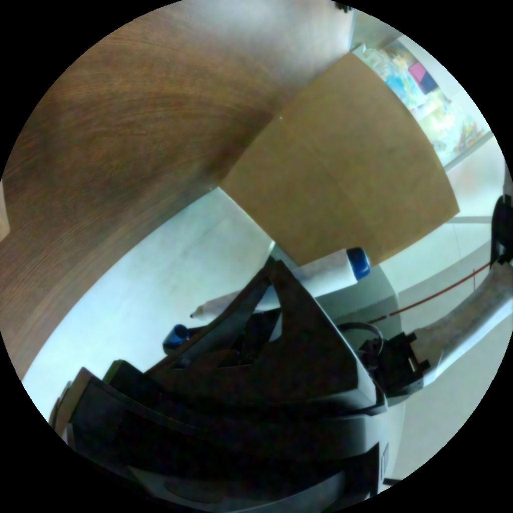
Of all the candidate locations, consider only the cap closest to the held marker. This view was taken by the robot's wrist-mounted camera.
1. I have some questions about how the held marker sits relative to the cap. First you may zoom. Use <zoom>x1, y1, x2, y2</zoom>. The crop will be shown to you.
<zoom>140, 270, 240, 370</zoom>
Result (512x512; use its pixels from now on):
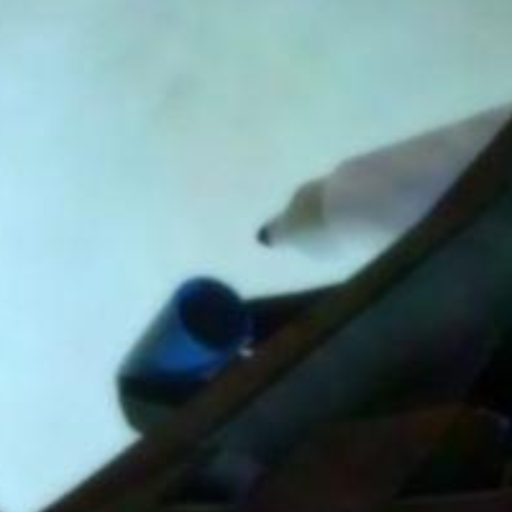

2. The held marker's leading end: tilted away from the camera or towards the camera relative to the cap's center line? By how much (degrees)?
away, 9.7°

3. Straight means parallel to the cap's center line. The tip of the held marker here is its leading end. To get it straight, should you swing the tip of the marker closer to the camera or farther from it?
closer

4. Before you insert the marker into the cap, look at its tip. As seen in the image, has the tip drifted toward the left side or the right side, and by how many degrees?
The left side, 17.7 degrees

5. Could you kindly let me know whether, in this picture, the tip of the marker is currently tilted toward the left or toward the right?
The tip is tilted toward the left.

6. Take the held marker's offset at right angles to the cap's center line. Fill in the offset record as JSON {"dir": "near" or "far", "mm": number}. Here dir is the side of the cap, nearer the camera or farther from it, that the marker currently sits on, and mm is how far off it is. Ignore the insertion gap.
{"dir": "far", "mm": 2}

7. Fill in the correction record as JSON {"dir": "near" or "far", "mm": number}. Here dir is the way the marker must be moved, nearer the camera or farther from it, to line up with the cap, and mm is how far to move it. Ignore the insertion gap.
{"dir": "near", "mm": 2}

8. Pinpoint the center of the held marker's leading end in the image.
(260, 237)

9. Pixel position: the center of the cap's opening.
(212, 314)

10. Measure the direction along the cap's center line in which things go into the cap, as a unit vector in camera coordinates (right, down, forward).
[-0.63, 0.66, 0.40]

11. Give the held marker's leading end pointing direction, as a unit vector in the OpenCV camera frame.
[-0.78, 0.36, 0.51]

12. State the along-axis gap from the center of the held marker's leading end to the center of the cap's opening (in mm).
24 mm

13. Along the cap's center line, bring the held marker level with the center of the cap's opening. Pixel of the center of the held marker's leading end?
(206, 298)
